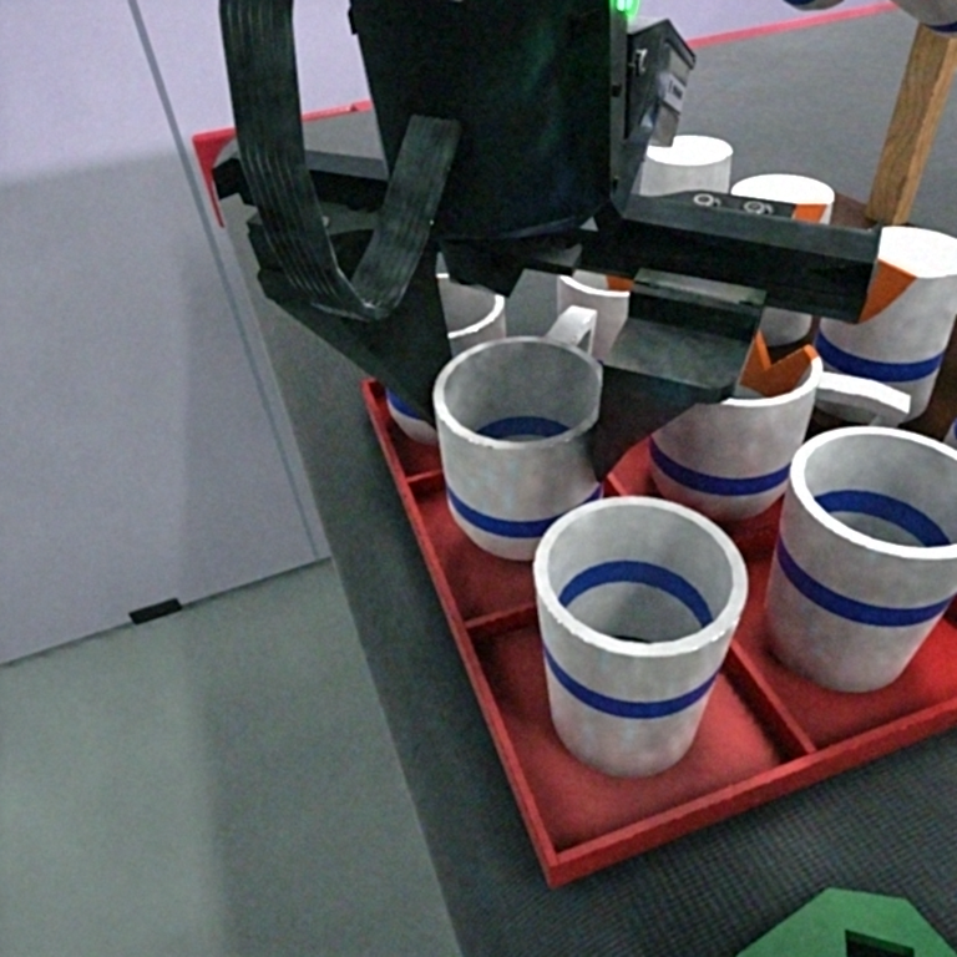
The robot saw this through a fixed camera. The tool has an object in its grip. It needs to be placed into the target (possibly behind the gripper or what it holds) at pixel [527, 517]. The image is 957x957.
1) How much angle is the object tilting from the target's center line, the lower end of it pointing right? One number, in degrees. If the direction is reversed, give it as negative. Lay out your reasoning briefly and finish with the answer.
Lower end at (525, 508)
50 mm back along its center line: (521, 407)
If it were straight, that would be at (520, 400)
The difference has a component of 1.0 px right
At about 3.07 px/mm, that's 1.0 / 3.07 = 0.3 mm
Its top leans asin(0.3 / 50) = 0° that way
So: 0
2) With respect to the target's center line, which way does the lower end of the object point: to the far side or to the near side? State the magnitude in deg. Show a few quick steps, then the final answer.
If it were straight, the object would be seen about 46° from end-on
It's seen about 41° from end-on
Its top leans 46 - 41 = 5° to the near side, so its lower end points to the far side
So: 5 degrees to the far side
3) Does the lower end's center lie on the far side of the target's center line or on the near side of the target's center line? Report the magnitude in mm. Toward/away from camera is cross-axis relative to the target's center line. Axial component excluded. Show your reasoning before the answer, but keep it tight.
Lower end at (525, 508), target at (527, 517)
Gap along the axis ≈ 5.4 mm
Pushed straight in, it lands at (525, 519)
Its miss has a component of 1.8 px to the near side
Scale that way ≈ 1.87 px/mm
Offset = 1.8 / 1.87 = 1.0 mm
So: 1.0 mm to the near side
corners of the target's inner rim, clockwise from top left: (406, 482), (577, 435), (666, 557), (462, 622)
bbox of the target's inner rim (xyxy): [406, 435, 666, 622]
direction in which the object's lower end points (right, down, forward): [0.07, 0.69, 0.72]
